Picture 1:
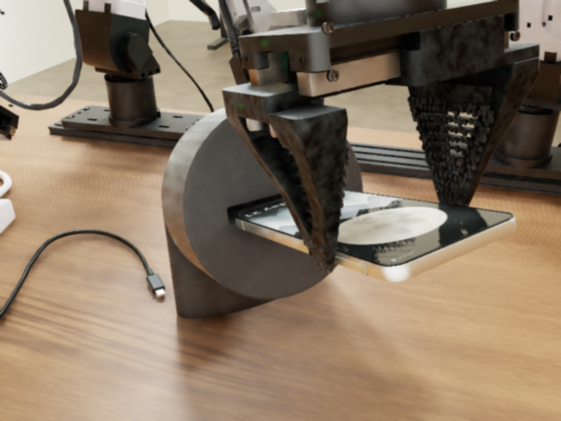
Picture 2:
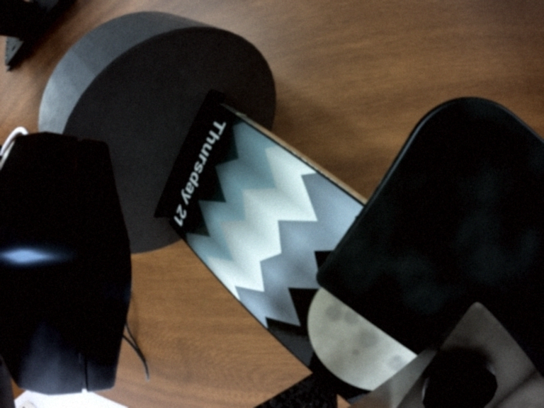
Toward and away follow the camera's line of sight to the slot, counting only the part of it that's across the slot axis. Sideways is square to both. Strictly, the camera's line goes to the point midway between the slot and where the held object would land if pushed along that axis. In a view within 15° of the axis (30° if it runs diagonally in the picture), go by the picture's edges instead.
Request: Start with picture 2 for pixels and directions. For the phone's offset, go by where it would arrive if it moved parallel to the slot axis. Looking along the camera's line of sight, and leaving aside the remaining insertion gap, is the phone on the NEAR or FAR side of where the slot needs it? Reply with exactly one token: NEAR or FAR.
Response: FAR
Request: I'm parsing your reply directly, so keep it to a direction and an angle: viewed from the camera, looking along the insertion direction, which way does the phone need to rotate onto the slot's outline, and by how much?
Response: clockwise 2°
